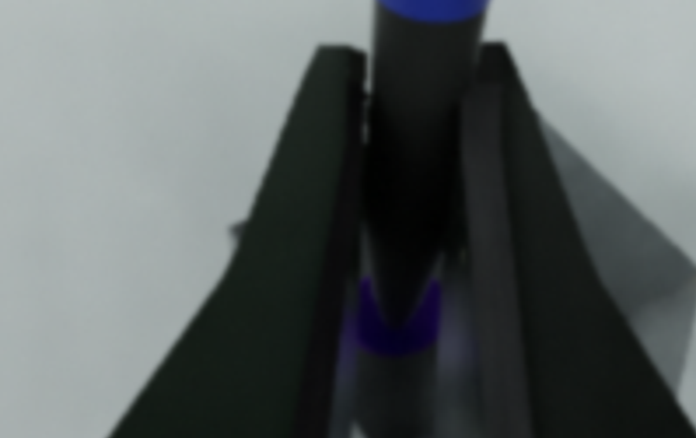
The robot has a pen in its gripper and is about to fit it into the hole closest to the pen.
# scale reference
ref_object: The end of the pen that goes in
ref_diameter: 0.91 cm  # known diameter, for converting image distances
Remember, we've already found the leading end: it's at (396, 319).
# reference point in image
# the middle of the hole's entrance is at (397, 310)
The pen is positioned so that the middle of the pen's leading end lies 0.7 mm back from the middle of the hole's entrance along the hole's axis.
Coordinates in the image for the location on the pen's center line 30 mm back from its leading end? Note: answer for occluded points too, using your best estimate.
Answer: (419, 102)
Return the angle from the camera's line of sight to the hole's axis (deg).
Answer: 38°
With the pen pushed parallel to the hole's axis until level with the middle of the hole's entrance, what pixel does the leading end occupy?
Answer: (396, 323)
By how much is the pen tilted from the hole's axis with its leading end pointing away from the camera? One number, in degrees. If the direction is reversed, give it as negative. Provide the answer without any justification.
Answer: 0
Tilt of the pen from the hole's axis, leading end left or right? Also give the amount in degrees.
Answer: left, 5°
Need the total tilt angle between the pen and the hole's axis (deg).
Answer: 5°
